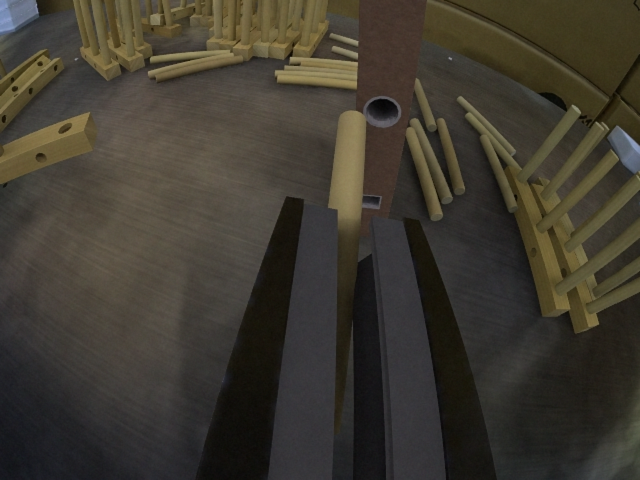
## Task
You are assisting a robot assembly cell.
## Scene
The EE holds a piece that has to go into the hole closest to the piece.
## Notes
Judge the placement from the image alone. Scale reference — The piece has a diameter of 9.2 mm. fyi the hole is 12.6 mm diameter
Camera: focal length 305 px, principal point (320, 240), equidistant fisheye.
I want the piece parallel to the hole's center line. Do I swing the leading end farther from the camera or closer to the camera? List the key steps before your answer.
Leading end at (352, 119)
50 mm back along its center line: (339, 261)
If it were straight, that would be at (339, 244)
The difference has a component of 20.1 px farther from the camera
At about 2.14 px/mm, that's 20.1 / 2.14 = 9.4 mm
Its rear end leans asin(9.4 / 50) = 11° that way, so its leading end points closer to the camera
Answer: Farther

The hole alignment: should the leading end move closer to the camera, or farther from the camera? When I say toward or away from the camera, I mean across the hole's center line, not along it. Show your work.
Leading end at (352, 119), hole at (382, 112)
Gap along the axis ≈ 16.2 mm
Pushed straight in, it lands at (354, 96)
Its miss has a component of 14.7 px closer to the camera
Scale that way ≈ 2.17 px/mm
Offset = 14.7 / 2.17 = 6.8 mm
Answer: Farther
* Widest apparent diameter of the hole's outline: 33 px
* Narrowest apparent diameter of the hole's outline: 27 px
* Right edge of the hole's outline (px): (398, 113)
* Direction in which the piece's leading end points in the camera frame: [0.12, -0.92, 0.38]
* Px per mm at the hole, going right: 2.6
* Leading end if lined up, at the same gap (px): (383, 136)
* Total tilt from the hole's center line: 11 degrees
